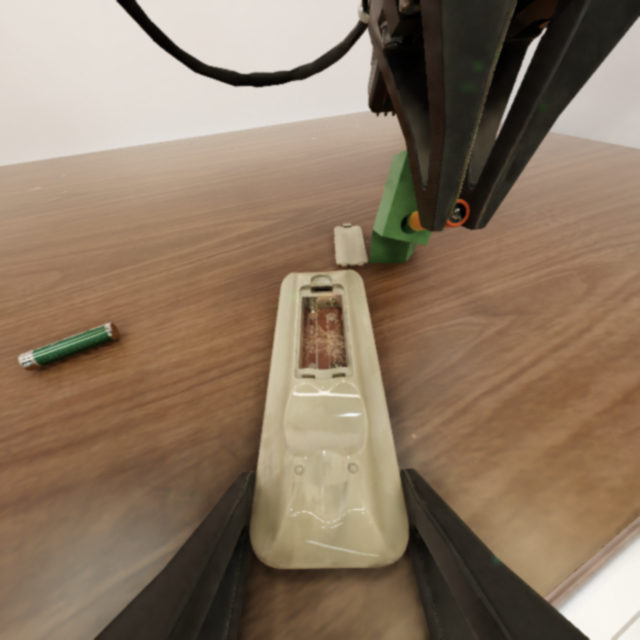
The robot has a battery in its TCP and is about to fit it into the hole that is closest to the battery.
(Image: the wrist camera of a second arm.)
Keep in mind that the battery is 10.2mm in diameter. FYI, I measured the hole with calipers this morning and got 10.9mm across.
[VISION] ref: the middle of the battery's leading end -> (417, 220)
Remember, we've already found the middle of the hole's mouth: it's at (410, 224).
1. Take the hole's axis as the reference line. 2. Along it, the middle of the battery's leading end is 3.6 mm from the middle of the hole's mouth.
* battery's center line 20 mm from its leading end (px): (432, 217)
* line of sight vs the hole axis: 18.7°
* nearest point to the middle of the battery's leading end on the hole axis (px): (412, 225)
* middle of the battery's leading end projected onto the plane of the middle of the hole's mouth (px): (415, 220)
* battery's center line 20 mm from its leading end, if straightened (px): (431, 225)

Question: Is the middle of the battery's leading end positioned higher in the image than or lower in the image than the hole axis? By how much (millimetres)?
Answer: 2.8 mm higher

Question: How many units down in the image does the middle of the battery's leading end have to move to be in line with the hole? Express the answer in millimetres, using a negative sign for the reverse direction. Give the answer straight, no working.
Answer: 2.8

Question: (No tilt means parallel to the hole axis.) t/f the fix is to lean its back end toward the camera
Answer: false

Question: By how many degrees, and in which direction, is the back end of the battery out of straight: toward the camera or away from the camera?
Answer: 3.0°, toward the camera

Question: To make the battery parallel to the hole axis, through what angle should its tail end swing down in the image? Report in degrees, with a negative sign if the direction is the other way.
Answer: 9.0

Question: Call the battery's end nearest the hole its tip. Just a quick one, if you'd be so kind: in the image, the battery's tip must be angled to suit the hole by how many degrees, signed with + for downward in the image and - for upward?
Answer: -9.0°

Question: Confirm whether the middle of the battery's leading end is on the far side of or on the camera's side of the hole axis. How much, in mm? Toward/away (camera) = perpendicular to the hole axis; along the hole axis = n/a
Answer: 1.8 mm to the far side
